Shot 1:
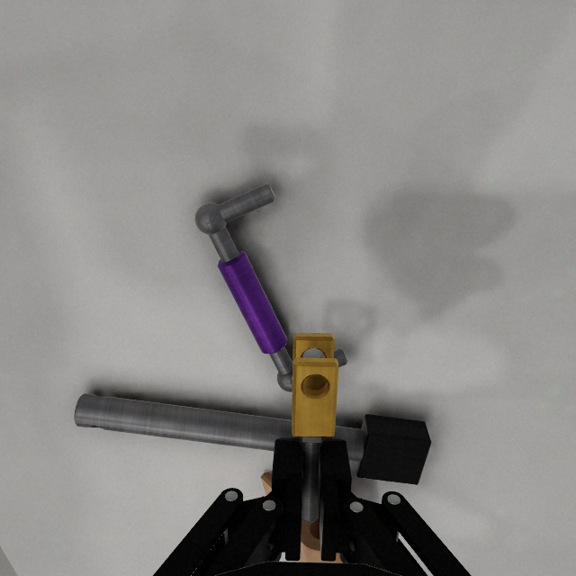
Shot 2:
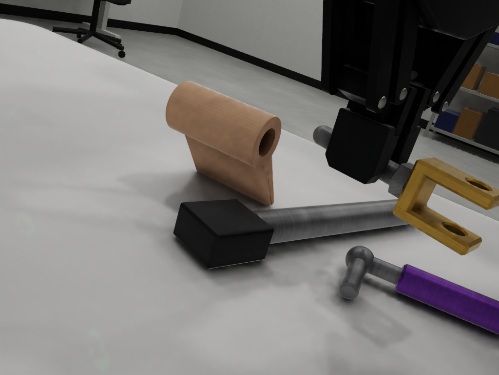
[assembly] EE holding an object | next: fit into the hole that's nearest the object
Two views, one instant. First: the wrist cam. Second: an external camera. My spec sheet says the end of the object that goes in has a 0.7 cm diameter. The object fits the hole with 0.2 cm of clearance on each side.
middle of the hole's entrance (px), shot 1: (325, 526)
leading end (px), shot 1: (308, 519)
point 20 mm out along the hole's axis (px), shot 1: (314, 483)
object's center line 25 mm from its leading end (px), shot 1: (310, 456)
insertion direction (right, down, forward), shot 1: [0.21, 0.89, 0.41]
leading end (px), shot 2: (315, 131)
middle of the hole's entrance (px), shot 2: (267, 142)
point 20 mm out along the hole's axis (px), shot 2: (316, 164)
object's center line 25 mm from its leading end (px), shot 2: (374, 164)
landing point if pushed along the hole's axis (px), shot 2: (278, 116)
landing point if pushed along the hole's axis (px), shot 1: (317, 551)
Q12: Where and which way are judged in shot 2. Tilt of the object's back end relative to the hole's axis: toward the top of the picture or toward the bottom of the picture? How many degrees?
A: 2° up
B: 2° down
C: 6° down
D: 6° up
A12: C
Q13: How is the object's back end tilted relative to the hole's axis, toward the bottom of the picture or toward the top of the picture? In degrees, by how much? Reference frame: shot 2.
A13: 6° down
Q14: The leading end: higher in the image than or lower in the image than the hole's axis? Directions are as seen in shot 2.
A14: higher
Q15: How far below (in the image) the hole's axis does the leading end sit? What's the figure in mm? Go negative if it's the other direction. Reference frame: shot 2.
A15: -10.2
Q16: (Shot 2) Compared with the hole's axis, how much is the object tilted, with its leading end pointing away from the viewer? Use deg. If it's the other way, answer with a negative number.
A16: 12
